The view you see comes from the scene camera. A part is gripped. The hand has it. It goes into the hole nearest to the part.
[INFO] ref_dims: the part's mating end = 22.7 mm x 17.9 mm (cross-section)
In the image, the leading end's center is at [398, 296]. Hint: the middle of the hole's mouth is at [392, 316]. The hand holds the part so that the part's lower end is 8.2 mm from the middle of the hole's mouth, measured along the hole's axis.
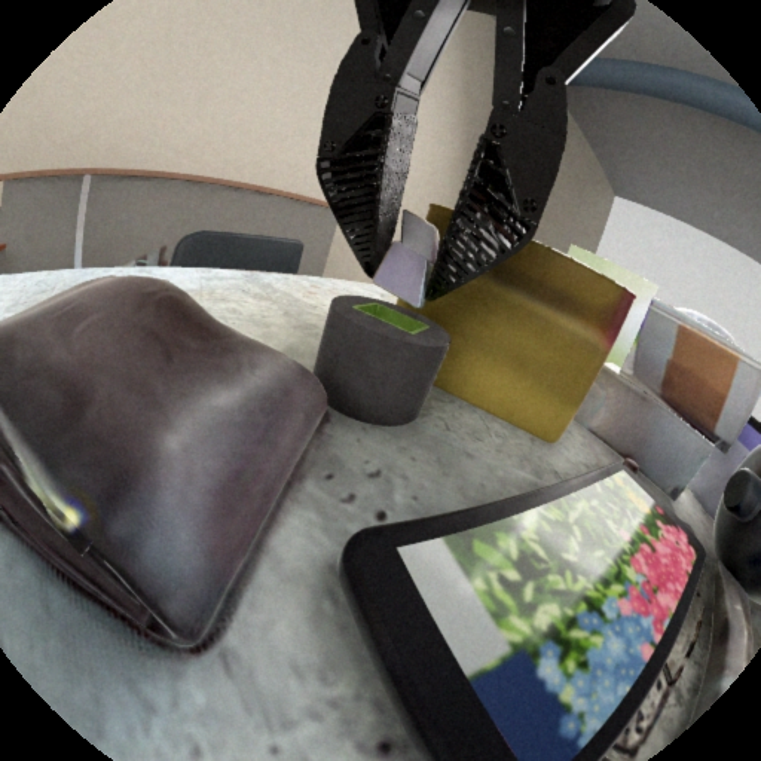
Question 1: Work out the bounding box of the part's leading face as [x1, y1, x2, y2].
[370, 282, 423, 309]

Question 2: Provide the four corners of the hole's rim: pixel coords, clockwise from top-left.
[356, 307], [378, 304], [426, 325], [410, 332]

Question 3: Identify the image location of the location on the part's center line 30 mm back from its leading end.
[433, 235]

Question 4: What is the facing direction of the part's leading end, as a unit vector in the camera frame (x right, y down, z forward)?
[-0.48, 0.82, 0.31]

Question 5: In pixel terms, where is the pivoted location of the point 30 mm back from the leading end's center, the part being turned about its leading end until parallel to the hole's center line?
[421, 229]

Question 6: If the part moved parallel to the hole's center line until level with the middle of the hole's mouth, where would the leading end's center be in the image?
[392, 314]

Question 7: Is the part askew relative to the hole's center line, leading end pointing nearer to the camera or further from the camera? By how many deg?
nearer, 7°

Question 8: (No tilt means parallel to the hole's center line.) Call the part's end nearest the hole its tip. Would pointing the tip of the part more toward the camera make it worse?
Yes

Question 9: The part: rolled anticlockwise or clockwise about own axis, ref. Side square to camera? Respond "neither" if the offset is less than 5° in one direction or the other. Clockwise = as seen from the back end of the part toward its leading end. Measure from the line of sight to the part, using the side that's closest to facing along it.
clockwise

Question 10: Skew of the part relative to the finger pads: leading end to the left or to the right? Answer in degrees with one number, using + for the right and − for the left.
-8

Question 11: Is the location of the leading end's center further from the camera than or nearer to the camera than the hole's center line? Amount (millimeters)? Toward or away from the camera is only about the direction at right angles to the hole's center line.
Hard to tell from this view: probably between 1.0 mm nearer and 10.0 mm further. A closer look or another angle would help.

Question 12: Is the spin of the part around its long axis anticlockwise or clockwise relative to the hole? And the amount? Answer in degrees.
anticlockwise, 8°

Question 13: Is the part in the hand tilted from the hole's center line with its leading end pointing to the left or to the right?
left

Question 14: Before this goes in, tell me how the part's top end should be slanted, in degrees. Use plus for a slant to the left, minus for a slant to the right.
+10°
